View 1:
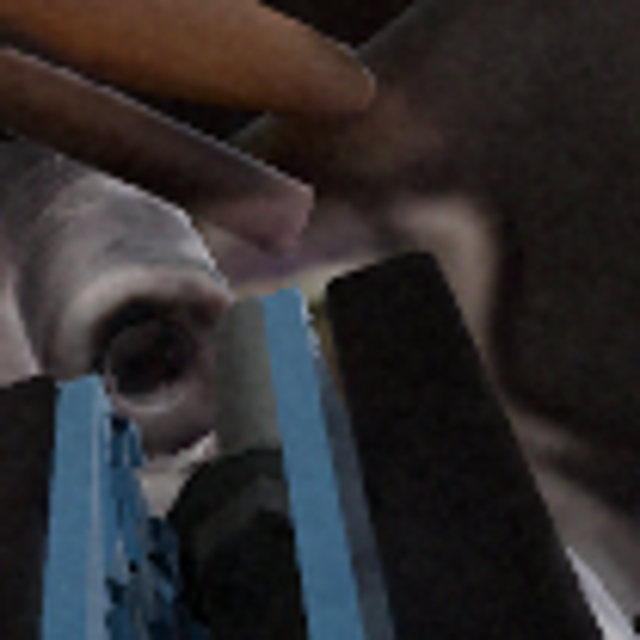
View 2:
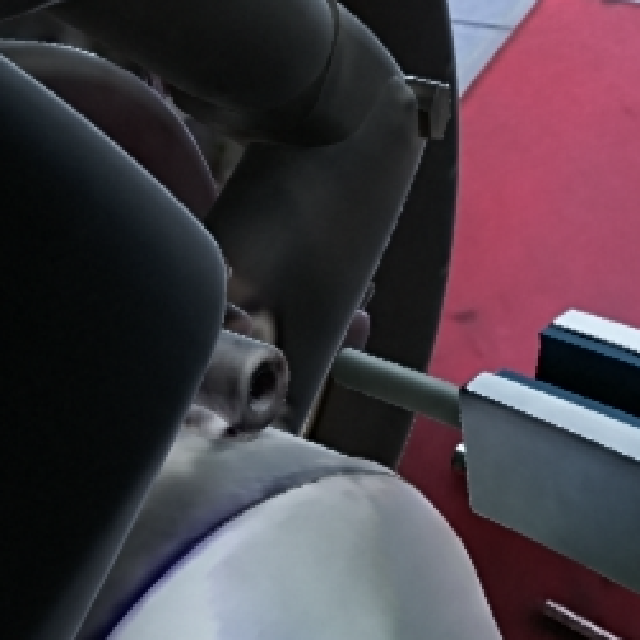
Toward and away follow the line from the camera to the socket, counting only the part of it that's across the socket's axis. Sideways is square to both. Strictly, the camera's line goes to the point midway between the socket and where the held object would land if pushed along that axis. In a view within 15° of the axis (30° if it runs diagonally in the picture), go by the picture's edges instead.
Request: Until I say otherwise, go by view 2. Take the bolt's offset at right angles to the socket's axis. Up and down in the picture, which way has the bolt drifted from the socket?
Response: Up

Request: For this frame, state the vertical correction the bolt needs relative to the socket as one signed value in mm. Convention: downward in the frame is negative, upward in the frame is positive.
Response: -8.2 mm

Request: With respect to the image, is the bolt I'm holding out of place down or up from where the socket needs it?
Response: up

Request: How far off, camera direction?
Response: 2.4 mm too far from the camera.

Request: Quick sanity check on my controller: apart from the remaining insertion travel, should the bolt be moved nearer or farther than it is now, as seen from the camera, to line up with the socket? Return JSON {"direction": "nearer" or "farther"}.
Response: {"direction": "nearer"}

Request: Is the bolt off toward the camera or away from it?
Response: away

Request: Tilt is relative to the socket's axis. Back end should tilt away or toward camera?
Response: away

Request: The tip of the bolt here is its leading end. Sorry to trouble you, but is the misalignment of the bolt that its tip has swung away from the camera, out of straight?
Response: Yes

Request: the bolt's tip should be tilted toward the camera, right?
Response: yes
